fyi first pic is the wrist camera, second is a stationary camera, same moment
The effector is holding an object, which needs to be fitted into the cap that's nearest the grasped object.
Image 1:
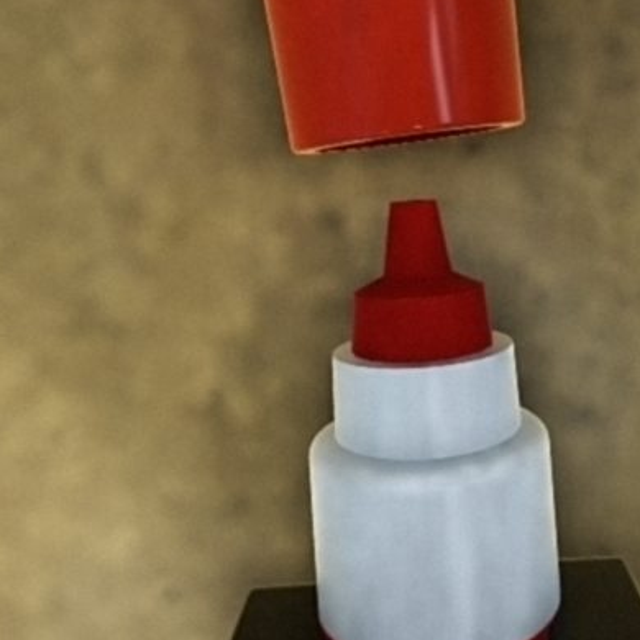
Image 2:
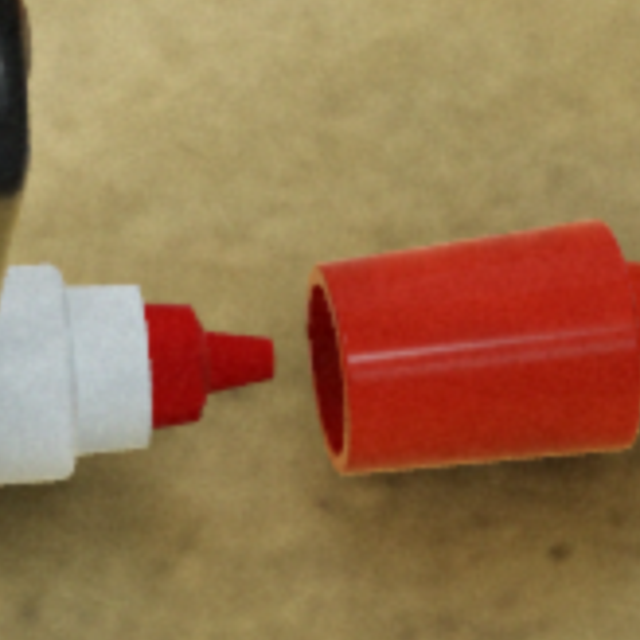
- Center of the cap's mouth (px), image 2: (327, 369)
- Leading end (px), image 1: (412, 200)
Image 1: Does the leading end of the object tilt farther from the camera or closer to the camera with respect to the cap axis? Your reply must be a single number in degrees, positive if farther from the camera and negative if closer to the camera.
1.1
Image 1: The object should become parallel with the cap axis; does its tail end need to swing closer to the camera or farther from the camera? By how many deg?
1.1° farther
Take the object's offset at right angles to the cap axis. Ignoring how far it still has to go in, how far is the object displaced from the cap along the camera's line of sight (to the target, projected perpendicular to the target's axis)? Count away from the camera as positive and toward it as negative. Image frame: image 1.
-1.7 mm
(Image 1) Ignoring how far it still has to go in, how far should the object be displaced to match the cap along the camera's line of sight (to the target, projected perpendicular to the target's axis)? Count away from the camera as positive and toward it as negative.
+1.7 mm
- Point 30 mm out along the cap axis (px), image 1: (465, 550)
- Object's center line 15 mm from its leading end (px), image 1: (427, 417)
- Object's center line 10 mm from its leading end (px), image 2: (141, 366)
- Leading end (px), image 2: (272, 358)
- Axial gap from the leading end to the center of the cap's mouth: 4.3 mm
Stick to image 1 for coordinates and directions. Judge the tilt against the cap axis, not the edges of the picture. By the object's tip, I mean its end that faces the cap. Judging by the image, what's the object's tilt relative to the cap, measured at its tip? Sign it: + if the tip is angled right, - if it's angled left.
3.8°
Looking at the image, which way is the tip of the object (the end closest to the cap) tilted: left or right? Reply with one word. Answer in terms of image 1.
right
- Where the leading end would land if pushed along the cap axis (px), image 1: (404, 138)
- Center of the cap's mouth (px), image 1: (409, 138)
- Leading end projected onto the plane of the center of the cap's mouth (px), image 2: (327, 351)
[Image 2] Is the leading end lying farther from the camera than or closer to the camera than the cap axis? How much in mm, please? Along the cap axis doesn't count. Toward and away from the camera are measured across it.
1.1 mm closer
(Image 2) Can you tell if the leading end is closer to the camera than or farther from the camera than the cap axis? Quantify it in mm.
1.1 mm closer
